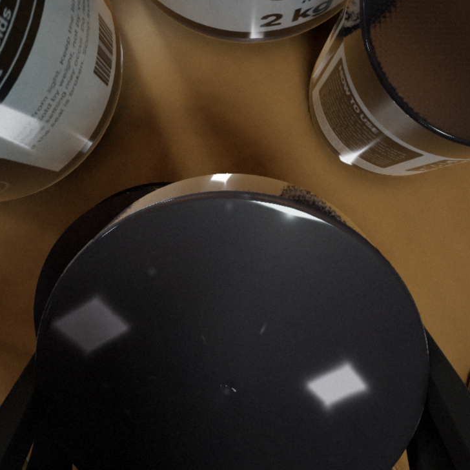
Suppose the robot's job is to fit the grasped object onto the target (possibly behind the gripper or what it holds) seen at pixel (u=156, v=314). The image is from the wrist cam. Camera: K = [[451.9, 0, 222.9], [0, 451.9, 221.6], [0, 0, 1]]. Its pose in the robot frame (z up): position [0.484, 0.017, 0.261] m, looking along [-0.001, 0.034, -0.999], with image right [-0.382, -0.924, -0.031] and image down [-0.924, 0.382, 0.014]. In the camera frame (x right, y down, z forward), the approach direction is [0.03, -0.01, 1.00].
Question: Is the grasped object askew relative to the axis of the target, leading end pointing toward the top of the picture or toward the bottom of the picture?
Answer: up
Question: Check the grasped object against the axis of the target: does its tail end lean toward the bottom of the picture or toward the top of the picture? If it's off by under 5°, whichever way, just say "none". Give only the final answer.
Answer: down
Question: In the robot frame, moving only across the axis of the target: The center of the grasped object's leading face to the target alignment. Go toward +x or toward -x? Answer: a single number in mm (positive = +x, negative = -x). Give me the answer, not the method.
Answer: 10.4
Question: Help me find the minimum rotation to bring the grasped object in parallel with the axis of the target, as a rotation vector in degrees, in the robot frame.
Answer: [6, 13, 0]
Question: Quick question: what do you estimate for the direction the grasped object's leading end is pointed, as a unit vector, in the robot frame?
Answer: [0.23, -0.10, -0.97]
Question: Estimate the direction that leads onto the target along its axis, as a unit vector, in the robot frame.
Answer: [0.00, 0.00, -1.00]
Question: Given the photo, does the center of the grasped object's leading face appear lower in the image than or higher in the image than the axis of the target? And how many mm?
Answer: lower, 0.8 mm
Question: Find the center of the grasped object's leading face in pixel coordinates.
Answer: (231, 334)
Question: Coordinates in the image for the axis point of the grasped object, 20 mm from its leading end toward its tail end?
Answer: (229, 375)
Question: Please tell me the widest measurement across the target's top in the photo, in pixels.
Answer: 250 px
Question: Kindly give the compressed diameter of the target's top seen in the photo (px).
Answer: 242 px
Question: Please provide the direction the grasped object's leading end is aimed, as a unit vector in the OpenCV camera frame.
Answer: [0.03, -0.26, 0.96]
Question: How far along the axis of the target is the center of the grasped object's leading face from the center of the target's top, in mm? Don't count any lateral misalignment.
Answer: 21.8 mm
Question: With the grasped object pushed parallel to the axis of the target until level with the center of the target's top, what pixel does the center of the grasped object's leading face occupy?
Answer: (231, 317)
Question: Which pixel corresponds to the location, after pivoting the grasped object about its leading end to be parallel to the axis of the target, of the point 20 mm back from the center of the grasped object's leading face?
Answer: (229, 355)
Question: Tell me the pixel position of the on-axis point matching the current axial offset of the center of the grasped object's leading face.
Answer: (142, 330)
